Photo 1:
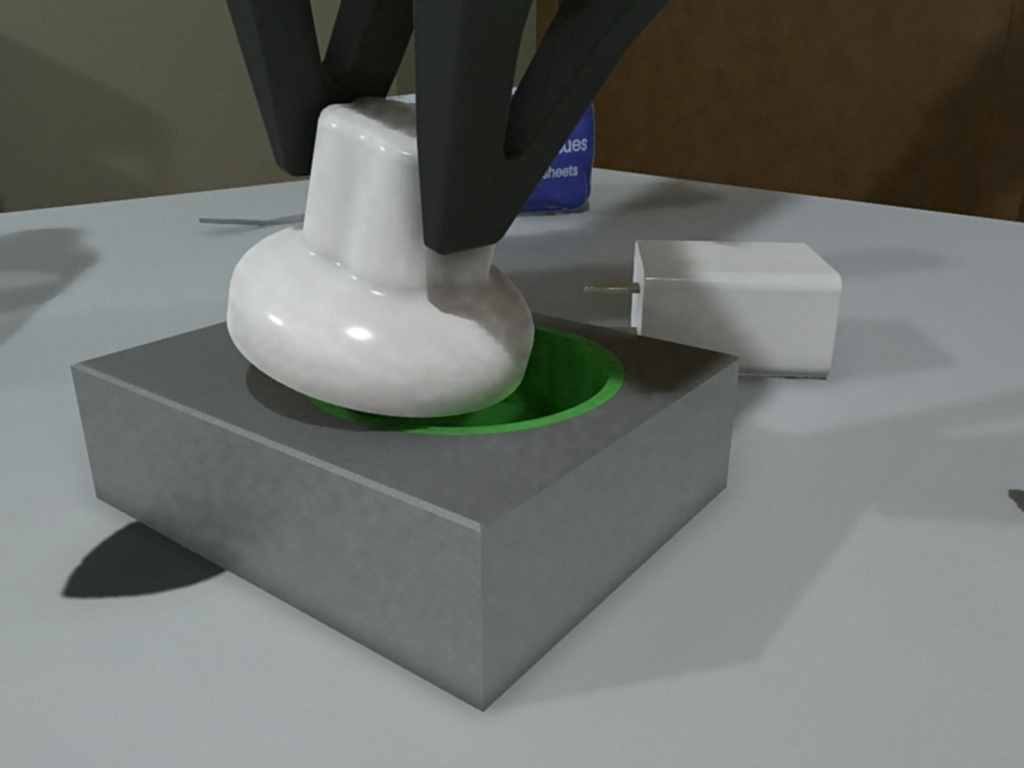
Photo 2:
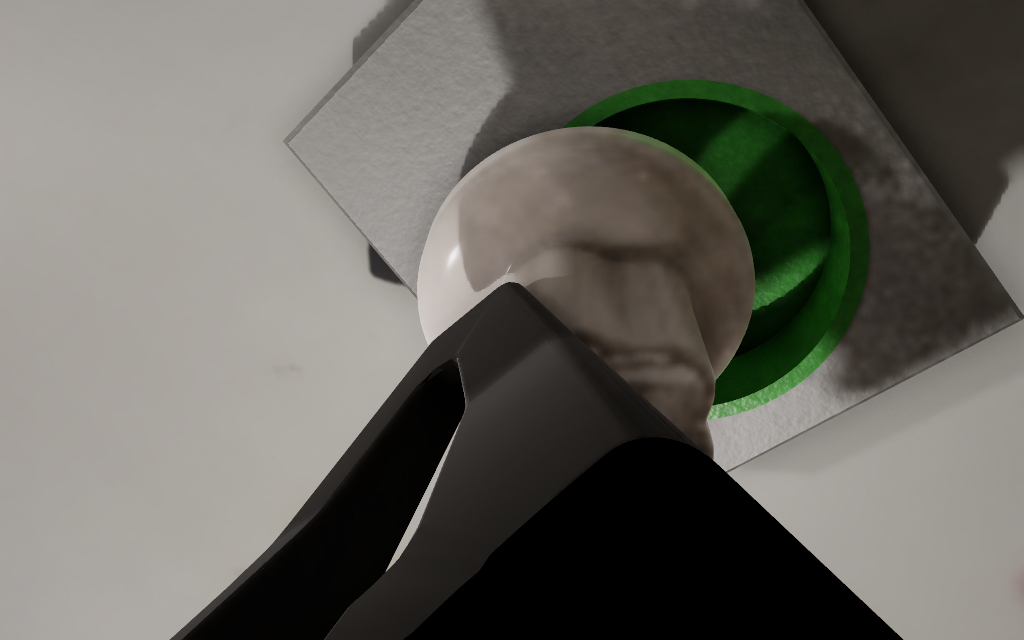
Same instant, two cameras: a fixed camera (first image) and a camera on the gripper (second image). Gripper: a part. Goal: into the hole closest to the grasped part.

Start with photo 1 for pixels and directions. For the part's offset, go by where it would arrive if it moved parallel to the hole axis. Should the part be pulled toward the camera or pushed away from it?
pushed
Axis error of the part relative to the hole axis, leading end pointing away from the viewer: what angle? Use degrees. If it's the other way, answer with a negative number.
9.7
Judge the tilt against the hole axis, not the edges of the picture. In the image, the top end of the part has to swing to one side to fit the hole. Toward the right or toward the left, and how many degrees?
Toward the left, 12.8°
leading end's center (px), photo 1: [381, 336]
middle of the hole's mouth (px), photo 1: [463, 367]
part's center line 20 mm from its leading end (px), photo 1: [402, 226]
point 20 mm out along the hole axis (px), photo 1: [460, 256]
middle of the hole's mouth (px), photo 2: [675, 265]
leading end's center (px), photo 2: [581, 282]
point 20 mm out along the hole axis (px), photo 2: [671, 308]
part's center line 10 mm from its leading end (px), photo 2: [584, 316]
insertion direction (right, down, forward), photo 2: [0.24, -0.36, 0.90]
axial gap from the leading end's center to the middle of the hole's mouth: 7.3 mm
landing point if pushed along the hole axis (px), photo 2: [588, 269]
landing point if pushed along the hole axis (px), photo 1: [383, 376]
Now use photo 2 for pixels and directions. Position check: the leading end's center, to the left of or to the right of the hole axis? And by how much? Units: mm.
13.5 mm left
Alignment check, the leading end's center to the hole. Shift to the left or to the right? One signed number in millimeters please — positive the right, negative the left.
13.5
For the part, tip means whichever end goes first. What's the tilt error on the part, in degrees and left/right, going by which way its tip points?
13.8° left
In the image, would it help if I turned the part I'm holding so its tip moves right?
Yes
